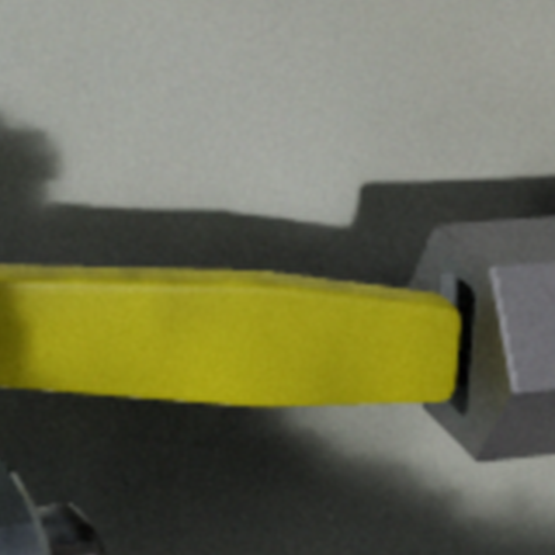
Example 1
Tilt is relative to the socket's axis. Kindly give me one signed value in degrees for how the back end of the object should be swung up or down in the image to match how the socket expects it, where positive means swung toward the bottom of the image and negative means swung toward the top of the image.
+8°
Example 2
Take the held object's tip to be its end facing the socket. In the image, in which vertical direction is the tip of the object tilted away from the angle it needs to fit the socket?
Down
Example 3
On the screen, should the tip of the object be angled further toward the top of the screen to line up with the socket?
Yes
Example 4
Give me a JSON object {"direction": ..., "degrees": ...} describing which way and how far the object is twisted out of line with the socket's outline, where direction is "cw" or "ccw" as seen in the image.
{"direction": "ccw", "degrees": 6}
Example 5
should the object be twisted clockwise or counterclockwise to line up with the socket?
clockwise
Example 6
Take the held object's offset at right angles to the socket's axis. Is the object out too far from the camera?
No
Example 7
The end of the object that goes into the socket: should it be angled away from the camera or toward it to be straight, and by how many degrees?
Away from the camera, 8°
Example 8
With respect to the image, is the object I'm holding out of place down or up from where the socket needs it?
down
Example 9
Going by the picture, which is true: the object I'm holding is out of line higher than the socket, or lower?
lower
